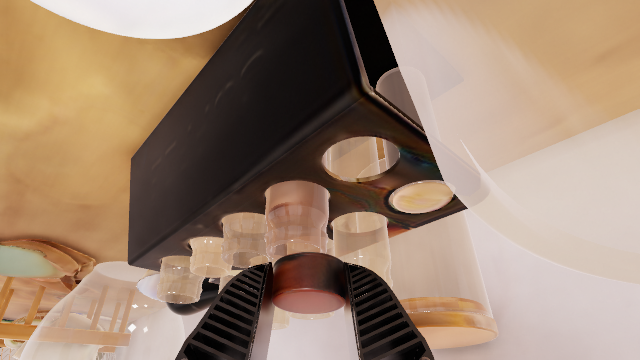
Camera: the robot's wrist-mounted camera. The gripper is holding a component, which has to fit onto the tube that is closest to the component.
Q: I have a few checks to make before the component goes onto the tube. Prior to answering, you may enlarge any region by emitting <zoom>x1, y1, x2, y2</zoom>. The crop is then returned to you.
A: <zoom>230, 190, 390, 350</zoom>
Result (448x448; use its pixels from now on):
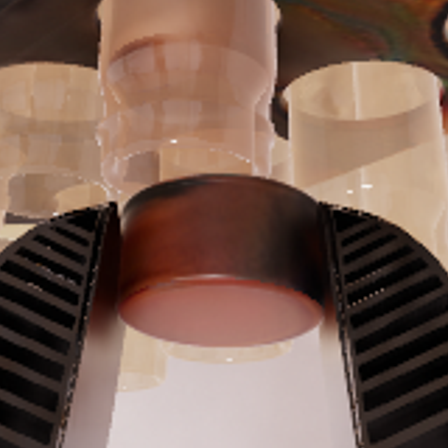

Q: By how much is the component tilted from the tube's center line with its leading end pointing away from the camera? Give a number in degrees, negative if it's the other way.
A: 5

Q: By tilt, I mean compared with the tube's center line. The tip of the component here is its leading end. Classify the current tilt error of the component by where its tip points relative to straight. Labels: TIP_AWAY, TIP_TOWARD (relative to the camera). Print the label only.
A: TIP_AWAY

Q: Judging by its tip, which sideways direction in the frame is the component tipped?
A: Right
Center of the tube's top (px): (185, 177)
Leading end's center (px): (224, 218)
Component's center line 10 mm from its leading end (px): (222, 283)
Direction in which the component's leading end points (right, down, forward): [0.01, -0.79, 0.61]
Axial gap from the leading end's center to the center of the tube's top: 5.7 mm
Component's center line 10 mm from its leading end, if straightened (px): (224, 285)
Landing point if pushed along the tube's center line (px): (224, 182)
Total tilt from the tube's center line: 5°
